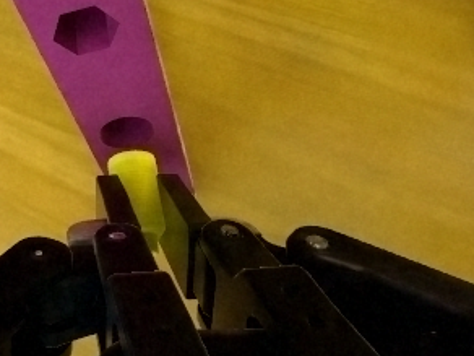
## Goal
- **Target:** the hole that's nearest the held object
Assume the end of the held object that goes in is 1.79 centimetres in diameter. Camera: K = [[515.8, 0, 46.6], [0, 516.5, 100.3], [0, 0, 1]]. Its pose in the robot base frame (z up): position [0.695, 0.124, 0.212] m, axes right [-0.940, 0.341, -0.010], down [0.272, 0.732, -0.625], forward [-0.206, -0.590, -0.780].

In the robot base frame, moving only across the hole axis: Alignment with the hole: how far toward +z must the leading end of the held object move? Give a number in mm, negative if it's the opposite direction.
1
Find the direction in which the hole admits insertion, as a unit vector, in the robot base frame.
[-0.32, -0.95, 0.00]
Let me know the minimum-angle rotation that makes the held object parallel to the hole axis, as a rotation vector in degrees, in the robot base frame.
[6, -2, -1]
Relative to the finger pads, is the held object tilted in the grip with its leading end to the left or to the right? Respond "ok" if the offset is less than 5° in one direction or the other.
ok
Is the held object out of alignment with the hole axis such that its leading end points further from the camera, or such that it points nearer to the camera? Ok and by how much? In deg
Nearer, 6°
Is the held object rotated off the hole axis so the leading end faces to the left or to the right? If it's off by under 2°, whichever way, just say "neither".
neither
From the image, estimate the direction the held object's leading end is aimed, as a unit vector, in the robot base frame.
[-0.31, -0.94, 0.11]
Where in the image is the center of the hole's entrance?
(126, 133)
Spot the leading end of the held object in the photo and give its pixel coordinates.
(131, 160)
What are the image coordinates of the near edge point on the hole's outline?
(124, 117)
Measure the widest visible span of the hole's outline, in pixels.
55 px
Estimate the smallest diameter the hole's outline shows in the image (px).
31 px
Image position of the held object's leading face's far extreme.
(132, 170)
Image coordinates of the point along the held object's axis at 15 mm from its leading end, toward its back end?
(136, 202)
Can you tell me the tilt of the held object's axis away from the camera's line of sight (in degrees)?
65°
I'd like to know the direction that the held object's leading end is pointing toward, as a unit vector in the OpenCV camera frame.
[-0.03, -0.84, 0.54]
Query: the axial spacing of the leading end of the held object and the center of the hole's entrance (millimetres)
10 mm
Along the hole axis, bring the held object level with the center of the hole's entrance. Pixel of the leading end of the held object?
(127, 135)
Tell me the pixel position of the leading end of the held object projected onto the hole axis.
(130, 158)
